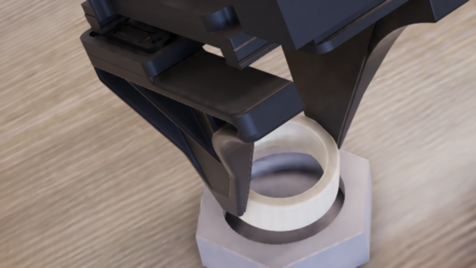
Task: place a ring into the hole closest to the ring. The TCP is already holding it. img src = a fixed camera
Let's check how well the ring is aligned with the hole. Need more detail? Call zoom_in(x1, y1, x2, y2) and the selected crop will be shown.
zoom_in(130, 8, 390, 268)
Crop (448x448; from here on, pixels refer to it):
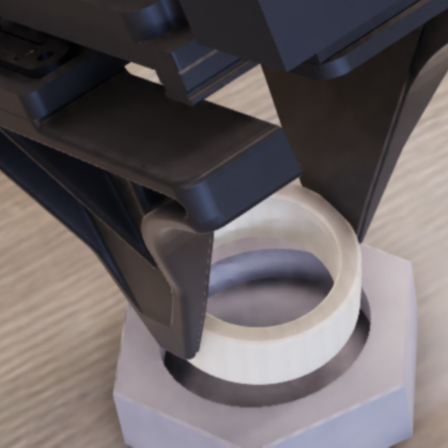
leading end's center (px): (259, 300)
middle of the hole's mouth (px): (263, 325)
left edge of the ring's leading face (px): (158, 313)
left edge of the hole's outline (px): (157, 345)
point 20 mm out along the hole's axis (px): (251, 259)
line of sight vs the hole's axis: 43.6 degrees
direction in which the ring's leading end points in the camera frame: [0.03, 0.60, 0.80]
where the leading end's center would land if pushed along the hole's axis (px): (263, 325)

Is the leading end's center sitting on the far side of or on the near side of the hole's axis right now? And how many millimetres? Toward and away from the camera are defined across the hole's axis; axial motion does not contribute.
0.0 mm

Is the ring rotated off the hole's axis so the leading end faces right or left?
left

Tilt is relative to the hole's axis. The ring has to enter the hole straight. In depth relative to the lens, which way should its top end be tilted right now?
Away from the lens
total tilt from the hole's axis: 11.2 degrees
